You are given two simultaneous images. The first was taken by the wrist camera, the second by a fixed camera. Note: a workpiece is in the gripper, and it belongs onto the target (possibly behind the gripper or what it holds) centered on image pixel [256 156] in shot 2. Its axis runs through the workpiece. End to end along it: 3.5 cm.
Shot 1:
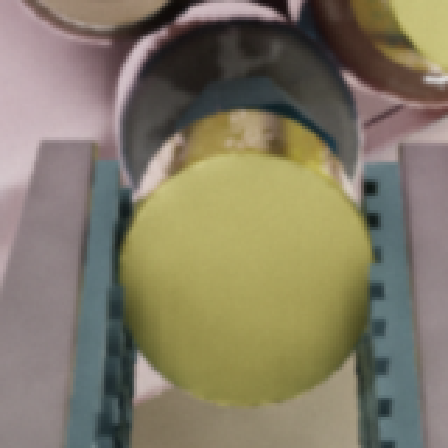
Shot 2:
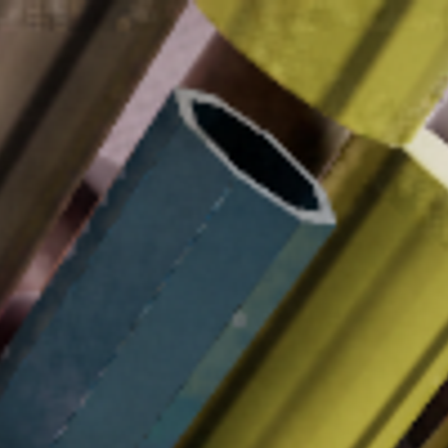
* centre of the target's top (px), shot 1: (263, 182)
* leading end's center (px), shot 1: (245, 219)
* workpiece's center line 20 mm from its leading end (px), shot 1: (246, 251)
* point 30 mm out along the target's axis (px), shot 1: (287, 228)
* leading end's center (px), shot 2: (297, 59)
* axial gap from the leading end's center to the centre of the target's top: 8 mm
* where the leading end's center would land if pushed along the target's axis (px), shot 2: (235, 150)
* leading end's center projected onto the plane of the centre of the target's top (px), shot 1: (240, 207)
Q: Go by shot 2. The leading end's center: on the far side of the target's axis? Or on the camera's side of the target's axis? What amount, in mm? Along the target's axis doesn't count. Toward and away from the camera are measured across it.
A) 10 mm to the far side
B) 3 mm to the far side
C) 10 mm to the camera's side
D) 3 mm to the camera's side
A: D
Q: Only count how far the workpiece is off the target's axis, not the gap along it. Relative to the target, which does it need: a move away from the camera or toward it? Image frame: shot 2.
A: away
